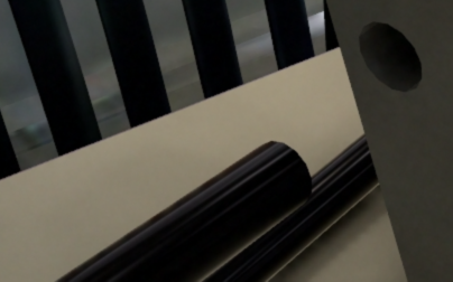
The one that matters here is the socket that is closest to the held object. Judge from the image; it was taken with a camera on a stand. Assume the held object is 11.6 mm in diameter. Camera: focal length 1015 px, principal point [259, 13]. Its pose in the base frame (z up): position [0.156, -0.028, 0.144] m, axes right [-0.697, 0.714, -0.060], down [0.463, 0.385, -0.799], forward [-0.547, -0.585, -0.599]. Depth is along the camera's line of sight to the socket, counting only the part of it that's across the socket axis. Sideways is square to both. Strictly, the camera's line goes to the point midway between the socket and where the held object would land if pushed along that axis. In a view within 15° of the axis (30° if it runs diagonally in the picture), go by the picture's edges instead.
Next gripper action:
Swing the held object's tail end 3° toward the bottom of the picture and 12° to the far side, pivoting on its leading end. Move the held object 4.2 mm toward the top of the picture and 4.9 mm to the near side. Then guide it straight in.
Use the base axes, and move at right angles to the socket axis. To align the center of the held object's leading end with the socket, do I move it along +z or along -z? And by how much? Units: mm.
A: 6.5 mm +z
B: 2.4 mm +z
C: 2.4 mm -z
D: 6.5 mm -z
A
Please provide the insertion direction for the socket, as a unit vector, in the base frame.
[-1.00, 0.00, 0.00]
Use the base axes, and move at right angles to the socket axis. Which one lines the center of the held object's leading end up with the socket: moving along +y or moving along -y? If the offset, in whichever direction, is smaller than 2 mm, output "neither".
neither
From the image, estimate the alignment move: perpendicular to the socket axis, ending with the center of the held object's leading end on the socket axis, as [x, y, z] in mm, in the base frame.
[0.0, -0.6, 6.5]
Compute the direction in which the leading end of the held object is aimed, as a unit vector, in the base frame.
[-0.98, -0.08, -0.20]
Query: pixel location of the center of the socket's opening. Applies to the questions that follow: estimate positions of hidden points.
[389, 57]
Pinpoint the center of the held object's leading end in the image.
[283, 173]
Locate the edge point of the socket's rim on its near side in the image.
[409, 41]
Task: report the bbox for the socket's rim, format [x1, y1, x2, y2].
[359, 22, 421, 91]
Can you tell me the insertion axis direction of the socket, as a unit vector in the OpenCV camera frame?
[0.70, -0.46, 0.55]
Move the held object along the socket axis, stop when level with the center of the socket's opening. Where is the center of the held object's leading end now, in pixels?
[391, 86]
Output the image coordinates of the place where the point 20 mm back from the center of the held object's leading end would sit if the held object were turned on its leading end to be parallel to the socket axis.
[192, 246]
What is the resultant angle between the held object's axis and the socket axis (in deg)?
12
